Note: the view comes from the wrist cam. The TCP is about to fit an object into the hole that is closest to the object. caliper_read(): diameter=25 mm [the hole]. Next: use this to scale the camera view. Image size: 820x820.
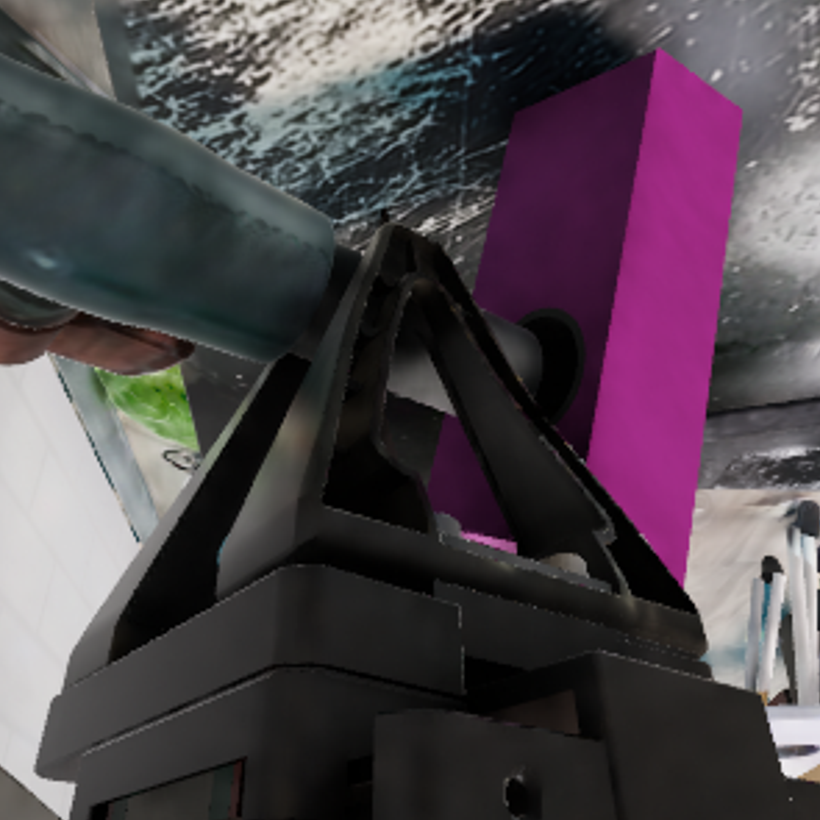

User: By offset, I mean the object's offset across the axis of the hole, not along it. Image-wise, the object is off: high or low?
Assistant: Low

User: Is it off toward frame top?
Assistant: No

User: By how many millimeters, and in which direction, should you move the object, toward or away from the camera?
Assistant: 2.7 mm toward the camera

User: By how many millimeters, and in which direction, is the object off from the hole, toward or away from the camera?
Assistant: 2.7 mm away from the camera
